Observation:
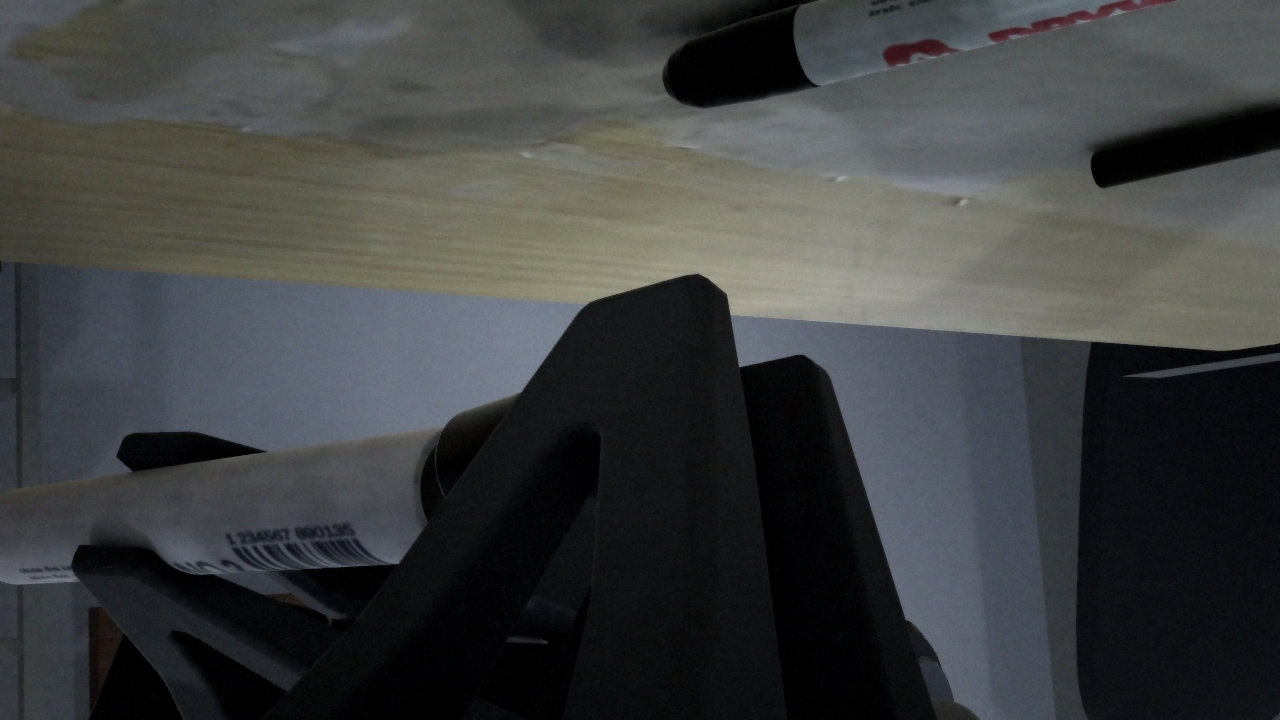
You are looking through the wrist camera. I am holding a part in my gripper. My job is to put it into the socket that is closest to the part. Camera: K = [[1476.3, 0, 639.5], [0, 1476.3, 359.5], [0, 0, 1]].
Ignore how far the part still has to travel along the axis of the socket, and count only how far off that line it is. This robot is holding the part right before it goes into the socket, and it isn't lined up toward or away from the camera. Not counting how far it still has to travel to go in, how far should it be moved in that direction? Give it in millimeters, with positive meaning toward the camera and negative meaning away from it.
-4 mm
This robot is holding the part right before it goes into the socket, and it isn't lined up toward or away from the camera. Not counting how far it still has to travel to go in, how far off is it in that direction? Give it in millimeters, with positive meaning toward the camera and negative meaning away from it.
+4 mm
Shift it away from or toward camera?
Away
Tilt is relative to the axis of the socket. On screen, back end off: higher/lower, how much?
Higher, 6.3°
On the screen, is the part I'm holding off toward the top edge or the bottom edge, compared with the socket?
top
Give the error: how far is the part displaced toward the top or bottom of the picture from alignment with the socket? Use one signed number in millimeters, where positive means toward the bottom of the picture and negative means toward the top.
-2 mm
